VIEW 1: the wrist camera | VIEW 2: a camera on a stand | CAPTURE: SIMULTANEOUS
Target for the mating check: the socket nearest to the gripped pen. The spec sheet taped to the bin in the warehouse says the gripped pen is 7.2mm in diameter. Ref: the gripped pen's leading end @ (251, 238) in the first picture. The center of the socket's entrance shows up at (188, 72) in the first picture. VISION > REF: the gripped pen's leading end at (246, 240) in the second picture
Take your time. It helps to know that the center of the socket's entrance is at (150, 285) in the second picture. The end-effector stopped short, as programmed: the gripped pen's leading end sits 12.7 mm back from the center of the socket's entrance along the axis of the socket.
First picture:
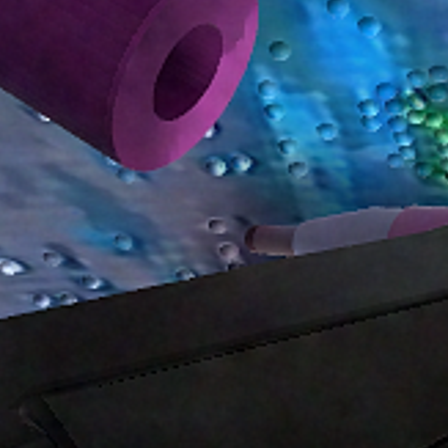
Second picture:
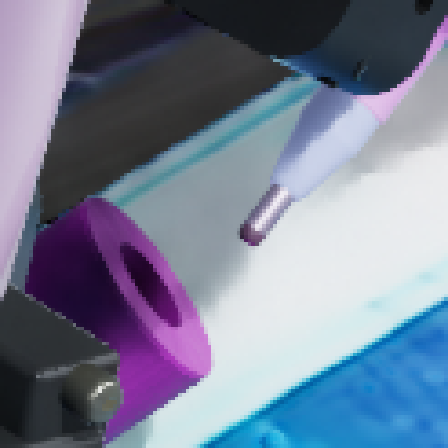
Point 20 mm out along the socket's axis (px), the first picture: (371, 182)
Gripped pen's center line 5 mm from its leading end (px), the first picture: (296, 241)
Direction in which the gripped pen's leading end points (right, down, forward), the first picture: [-0.80, -0.08, 0.59]
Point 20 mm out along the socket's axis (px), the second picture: (320, 170)
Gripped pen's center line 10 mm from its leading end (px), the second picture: (310, 156)
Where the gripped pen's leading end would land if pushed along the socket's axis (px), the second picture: (138, 314)
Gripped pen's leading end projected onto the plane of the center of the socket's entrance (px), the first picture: (142, 168)

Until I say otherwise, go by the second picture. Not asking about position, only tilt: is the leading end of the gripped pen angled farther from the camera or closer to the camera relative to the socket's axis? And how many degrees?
Closer, 24°

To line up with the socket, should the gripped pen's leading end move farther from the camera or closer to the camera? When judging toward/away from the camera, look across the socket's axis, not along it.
Farther

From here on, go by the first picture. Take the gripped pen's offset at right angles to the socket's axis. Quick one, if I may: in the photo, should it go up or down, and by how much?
Up, 9.4 mm
